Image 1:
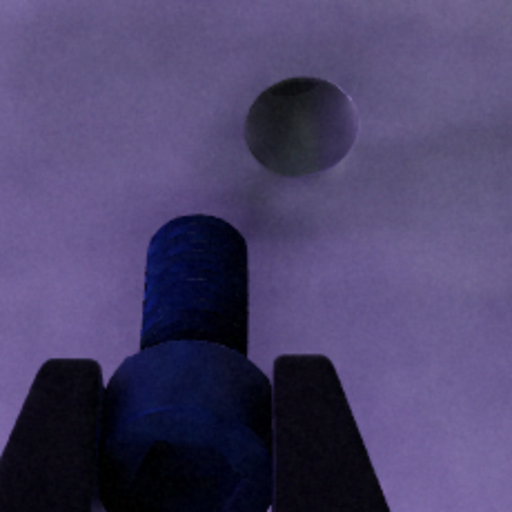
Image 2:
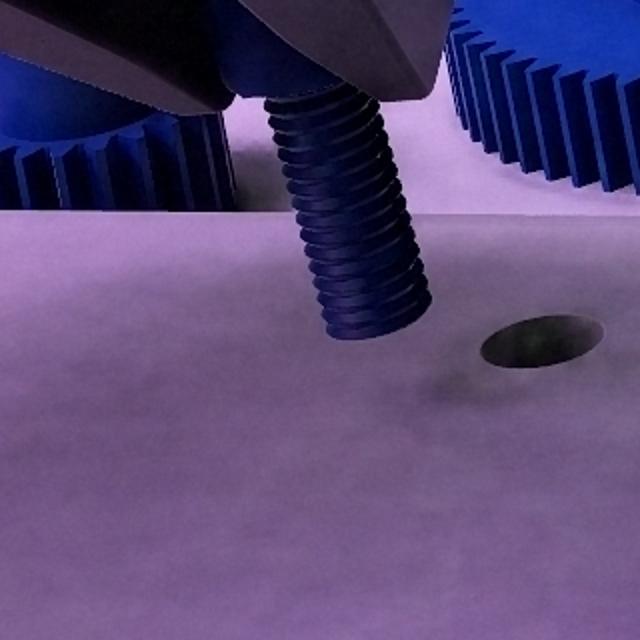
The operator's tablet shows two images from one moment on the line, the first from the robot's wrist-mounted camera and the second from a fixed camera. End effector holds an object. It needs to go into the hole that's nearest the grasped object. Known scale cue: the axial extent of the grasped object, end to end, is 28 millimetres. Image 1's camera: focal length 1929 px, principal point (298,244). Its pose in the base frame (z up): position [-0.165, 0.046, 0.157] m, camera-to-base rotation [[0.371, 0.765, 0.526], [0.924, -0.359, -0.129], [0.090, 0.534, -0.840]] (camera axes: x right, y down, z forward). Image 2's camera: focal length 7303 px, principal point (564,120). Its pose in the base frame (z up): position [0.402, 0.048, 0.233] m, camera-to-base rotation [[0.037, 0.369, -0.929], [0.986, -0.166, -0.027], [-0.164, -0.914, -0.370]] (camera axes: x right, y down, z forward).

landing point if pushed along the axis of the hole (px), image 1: (194,215)
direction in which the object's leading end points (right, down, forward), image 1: [-0.01, -0.54, 0.84]
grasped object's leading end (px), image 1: (197,252)
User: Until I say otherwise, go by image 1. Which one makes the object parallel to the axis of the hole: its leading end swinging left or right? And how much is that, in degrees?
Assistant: 4 deg left
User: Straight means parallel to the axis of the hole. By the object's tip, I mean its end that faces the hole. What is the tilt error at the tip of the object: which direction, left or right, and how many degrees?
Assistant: Right, 4°
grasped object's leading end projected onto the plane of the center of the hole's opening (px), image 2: (392,387)
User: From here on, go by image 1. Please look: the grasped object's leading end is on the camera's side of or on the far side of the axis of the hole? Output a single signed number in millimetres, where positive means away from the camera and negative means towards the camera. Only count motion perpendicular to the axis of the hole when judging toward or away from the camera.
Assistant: 6.9
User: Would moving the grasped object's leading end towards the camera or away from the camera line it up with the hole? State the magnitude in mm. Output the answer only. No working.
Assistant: 6.9 mm towards
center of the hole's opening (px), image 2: (542,340)
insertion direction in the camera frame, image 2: [0.16, 0.91, 0.37]
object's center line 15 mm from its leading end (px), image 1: (191,362)
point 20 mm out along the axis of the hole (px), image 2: (496,91)
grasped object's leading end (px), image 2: (379,316)
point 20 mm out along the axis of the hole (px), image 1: (327,261)
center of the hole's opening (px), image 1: (301,128)
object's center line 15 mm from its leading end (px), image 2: (328,128)
